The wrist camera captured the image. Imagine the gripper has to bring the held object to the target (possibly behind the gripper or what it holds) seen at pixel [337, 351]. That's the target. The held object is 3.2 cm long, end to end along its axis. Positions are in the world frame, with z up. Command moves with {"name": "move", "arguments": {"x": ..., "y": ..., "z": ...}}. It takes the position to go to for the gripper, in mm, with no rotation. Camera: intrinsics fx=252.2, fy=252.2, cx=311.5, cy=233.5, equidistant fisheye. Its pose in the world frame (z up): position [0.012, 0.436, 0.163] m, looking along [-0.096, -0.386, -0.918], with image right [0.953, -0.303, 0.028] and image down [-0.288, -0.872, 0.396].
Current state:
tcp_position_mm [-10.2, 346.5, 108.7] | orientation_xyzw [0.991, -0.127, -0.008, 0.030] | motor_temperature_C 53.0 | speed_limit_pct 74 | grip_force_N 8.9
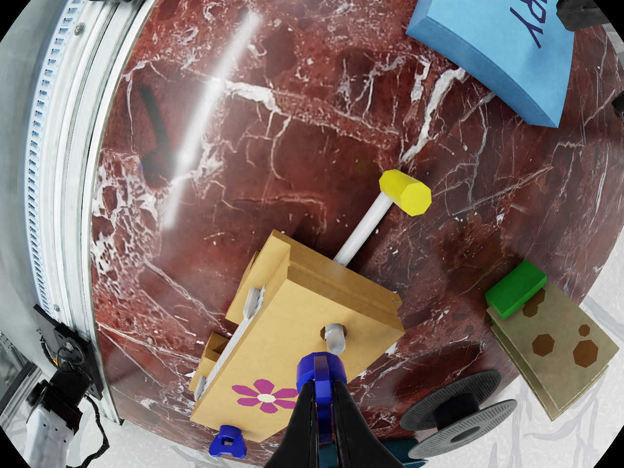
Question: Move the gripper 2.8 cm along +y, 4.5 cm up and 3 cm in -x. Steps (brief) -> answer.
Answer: Now at [-10.2, 346.5, 108.7]
Move by [-30.0, 28.0, 45.0]
x: -10.2 - 30.0 = -40.2
y: 346.5 + 28.0 = 374.5
z: 108.7 + 45.0 = 153.7
Answer: {"name": "move", "arguments": {"x": -40.2, "y": 374.5, "z": 153.7}}
